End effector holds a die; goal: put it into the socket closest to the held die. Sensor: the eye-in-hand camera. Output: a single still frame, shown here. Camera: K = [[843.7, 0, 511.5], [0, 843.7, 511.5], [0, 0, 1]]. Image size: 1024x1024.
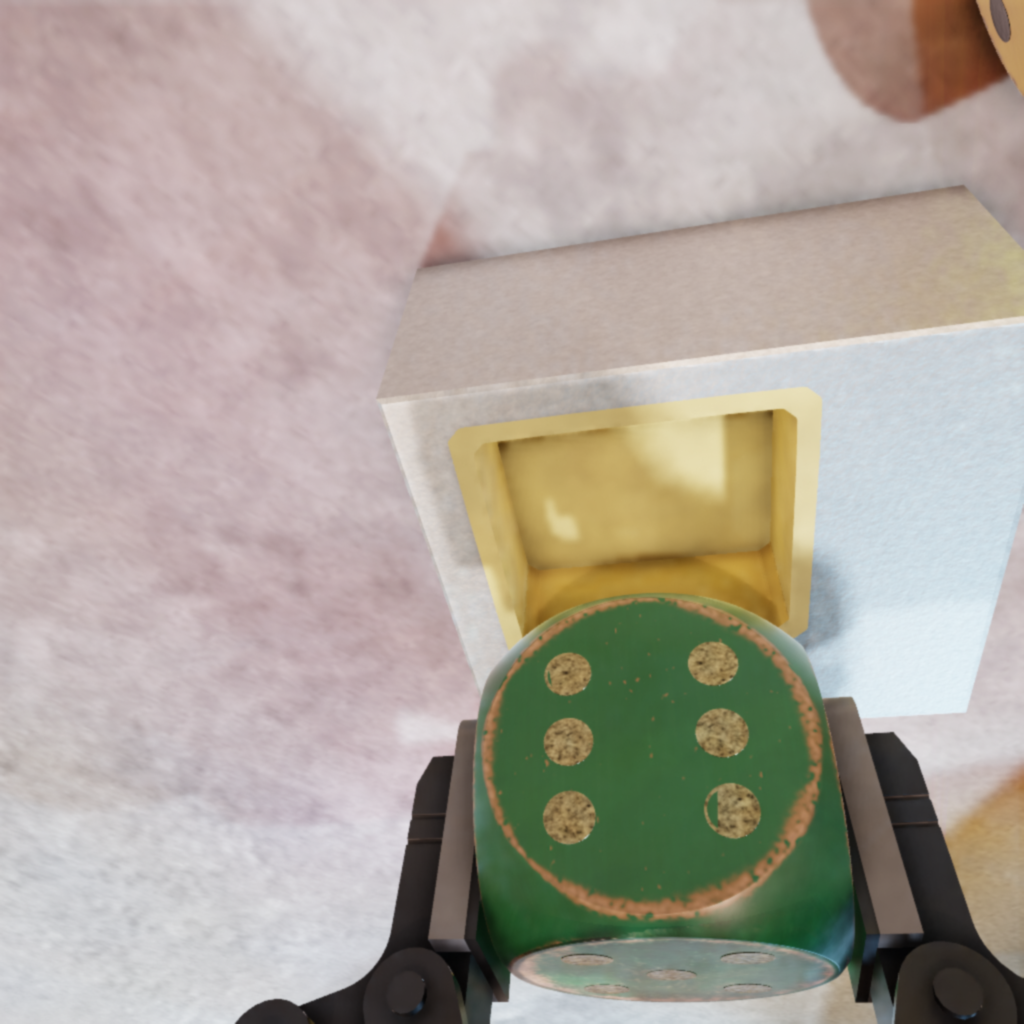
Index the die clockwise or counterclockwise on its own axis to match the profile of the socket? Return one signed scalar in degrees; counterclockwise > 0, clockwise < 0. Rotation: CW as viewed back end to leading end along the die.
-1
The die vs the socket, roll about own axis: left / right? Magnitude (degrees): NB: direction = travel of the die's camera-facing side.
Left, 1°
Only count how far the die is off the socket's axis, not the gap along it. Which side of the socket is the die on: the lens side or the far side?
the far side
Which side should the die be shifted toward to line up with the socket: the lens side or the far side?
the lens side
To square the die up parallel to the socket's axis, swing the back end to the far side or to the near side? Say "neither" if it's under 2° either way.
Near side
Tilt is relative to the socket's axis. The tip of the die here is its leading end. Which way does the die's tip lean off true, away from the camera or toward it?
Toward
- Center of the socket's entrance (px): [642, 543]
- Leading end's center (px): [647, 662]
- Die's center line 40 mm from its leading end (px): [666, 903]
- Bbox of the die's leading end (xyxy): [511, 586, 788, 721]
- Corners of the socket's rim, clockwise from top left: [468, 444], [798, 405], [789, 627], [524, 647]
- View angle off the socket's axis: 44°
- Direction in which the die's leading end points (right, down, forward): [0.03, -0.78, 0.62]
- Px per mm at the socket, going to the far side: 4.1
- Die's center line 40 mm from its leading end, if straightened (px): [664, 886]
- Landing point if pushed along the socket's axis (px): [643, 608]
